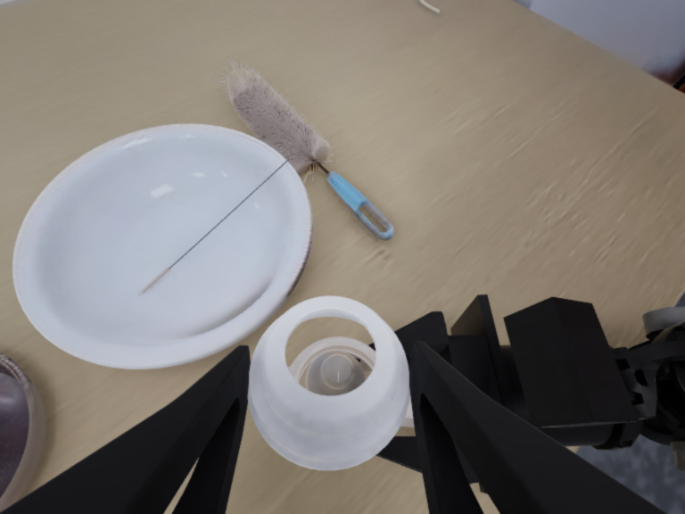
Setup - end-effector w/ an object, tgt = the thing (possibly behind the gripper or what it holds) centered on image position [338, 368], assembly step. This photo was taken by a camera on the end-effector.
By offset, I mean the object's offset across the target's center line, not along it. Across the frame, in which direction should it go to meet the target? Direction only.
right
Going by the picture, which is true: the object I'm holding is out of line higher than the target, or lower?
lower
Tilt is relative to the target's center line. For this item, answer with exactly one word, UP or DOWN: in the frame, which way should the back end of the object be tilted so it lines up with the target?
DOWN
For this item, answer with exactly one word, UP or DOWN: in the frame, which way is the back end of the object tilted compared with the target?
UP
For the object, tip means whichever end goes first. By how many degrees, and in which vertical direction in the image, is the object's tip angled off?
9.7° down
